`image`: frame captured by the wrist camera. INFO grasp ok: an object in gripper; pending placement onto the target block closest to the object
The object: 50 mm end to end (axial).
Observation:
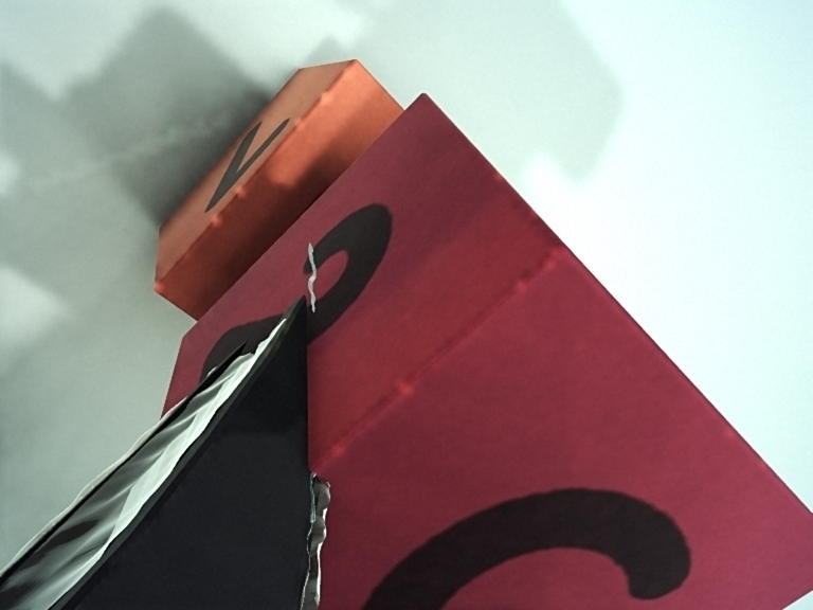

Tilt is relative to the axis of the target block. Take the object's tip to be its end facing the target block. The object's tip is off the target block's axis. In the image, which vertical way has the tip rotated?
Up
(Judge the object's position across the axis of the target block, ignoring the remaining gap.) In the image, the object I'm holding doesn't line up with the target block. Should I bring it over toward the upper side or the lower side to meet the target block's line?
upper
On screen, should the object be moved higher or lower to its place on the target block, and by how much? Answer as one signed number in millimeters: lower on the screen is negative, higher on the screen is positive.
+4 mm
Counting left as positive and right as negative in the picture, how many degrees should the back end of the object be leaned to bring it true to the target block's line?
-10°
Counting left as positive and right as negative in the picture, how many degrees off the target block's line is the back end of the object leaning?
10°
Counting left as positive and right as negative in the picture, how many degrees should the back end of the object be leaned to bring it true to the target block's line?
-10°
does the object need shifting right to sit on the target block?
no
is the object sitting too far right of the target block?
yes
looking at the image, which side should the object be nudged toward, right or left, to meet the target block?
left
